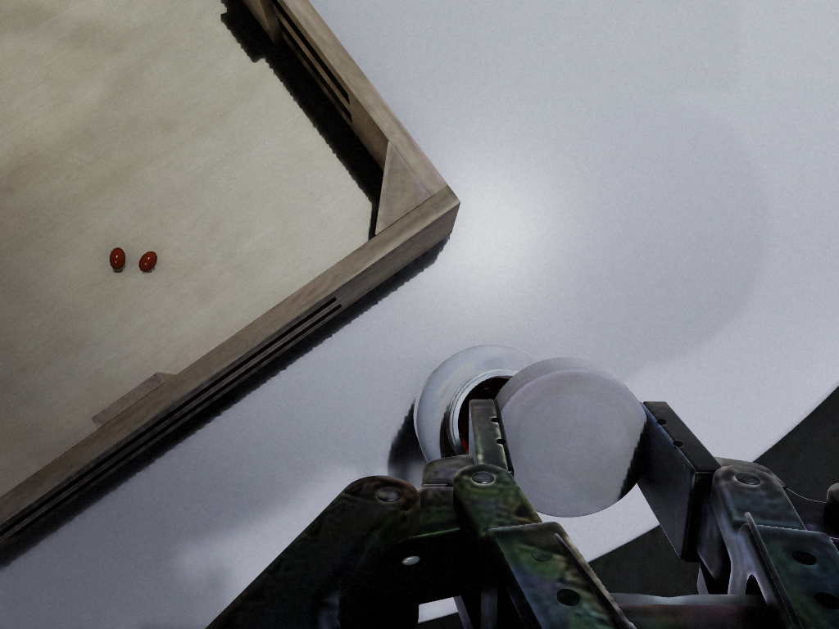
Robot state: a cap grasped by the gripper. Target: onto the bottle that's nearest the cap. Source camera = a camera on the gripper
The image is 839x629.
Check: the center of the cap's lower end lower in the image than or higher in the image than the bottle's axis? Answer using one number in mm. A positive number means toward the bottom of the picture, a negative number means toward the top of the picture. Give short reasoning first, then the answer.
Leading end at (562, 429), bottle at (505, 424)
Gap along the axis ≈ 36.5 mm
Pushed straight on, it lands at (533, 423)
Its miss has a component of 0.6 px toward the top of the picture
Scale that way ≈ 3.15 px/mm
Offset = 0.6 / 3.15 = 0.2 mm
Final answer: -0.2
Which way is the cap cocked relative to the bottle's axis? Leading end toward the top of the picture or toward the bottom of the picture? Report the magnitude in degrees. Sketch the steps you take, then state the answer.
Leading end at (562, 429)
10 mm back along its center line: (570, 444)
If it were straight, that would be at (572, 431)
The difference has a component of 13.8 px toward the bottom of the picture
At about 4.08 px/mm, that's 13.8 / 4.08 = 3.4 mm
Its tail end leans asin(3.4 / 10) = 20° that way, so its leading end points toward the top of the picture
Final answer: 20 degrees up
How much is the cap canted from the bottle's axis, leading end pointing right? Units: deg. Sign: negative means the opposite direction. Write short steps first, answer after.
Leading end at (562, 429)
10 mm back along its center line: (570, 444)
If it were straight, that would be at (572, 431)
The difference has a component of 1.7 px left
At about 3.98 px/mm, that's 1.7 / 3.98 = 0.4 mm
Its tail end leans asin(0.4 / 10) = 2° that way, so its leading end points right
Final answer: 2
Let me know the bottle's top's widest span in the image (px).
109
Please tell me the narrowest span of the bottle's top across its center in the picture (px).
105
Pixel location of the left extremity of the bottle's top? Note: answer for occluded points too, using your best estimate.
(451, 424)
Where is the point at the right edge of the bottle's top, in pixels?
(559, 424)
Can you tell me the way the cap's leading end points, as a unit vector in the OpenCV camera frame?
[0.01, -0.21, 0.98]
